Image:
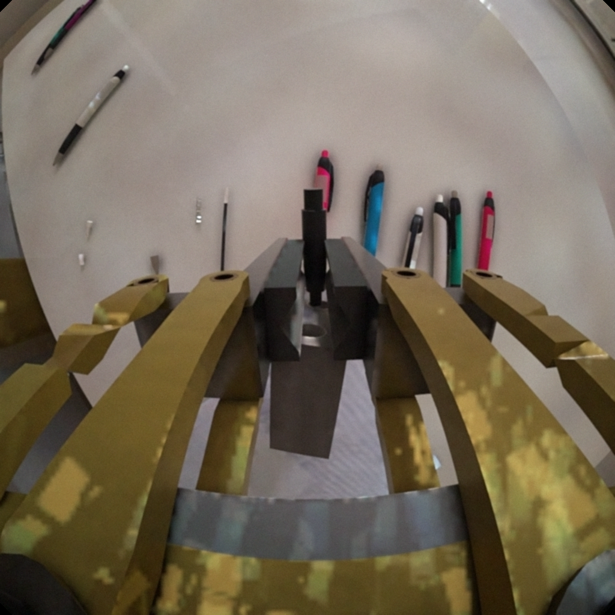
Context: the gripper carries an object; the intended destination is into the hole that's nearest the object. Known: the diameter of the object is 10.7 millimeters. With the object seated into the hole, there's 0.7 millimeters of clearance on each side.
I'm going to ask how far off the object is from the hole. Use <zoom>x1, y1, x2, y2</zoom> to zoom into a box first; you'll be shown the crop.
<zoom>260, 240, 370, 350</zoom>
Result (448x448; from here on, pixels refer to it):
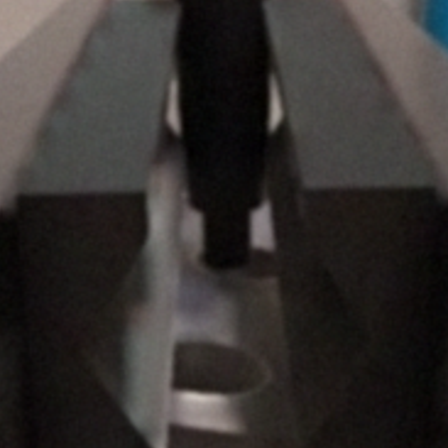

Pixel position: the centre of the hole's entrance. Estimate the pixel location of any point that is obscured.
(246, 261)

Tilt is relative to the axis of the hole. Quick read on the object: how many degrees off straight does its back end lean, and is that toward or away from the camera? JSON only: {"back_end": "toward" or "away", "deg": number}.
{"back_end": "toward", "deg": 7}

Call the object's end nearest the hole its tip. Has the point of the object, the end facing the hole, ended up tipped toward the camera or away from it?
Away from it

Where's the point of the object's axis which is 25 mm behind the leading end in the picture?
(223, 54)

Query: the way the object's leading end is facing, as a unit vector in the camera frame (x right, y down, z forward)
[0.03, 0.89, 0.45]

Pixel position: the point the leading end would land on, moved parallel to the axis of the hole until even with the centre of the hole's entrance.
(226, 265)

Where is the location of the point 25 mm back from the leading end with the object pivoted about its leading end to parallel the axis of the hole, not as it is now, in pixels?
(247, 49)

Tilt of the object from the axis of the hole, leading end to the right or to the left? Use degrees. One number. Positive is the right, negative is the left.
6

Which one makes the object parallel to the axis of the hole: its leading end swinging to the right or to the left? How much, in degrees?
Left, 6 deg

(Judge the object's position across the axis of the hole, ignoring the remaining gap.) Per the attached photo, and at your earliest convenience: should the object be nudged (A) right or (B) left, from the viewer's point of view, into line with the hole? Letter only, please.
A

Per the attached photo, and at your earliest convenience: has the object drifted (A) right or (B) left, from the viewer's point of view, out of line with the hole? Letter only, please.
B

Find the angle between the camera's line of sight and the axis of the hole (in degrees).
70 deg

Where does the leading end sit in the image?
(227, 259)

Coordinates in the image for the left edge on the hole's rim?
(195, 256)

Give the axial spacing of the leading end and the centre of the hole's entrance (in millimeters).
0.8 mm

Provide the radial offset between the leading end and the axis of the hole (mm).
3.0 mm
